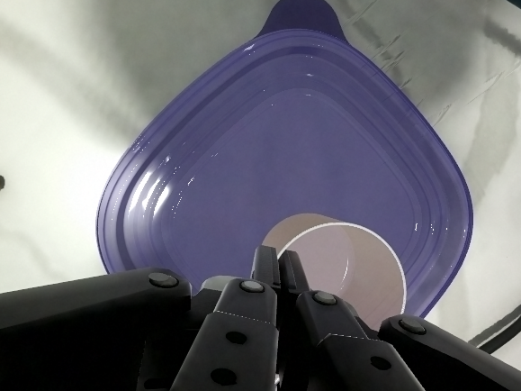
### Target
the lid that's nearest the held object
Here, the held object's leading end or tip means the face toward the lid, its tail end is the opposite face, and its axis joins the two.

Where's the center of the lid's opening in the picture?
(304, 227)
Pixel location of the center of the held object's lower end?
(305, 261)
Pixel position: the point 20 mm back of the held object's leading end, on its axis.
(316, 273)
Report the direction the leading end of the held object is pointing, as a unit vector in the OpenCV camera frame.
[-0.16, -0.01, 0.99]
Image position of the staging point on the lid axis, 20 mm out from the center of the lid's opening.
(315, 236)
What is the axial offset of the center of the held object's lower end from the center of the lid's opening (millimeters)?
14.9 mm
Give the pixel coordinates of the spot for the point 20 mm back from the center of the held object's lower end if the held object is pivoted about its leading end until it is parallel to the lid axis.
(318, 275)
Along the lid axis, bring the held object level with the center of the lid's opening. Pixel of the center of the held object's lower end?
(298, 253)
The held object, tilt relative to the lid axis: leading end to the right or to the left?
Right
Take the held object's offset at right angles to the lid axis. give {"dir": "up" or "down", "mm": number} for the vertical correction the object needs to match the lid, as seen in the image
{"dir": "up", "mm": 12.5}
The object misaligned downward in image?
Yes
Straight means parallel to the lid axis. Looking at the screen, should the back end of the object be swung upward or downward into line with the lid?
downward
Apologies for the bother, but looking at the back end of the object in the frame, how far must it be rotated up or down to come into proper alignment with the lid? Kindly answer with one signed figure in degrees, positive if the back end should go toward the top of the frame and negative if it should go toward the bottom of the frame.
-2°
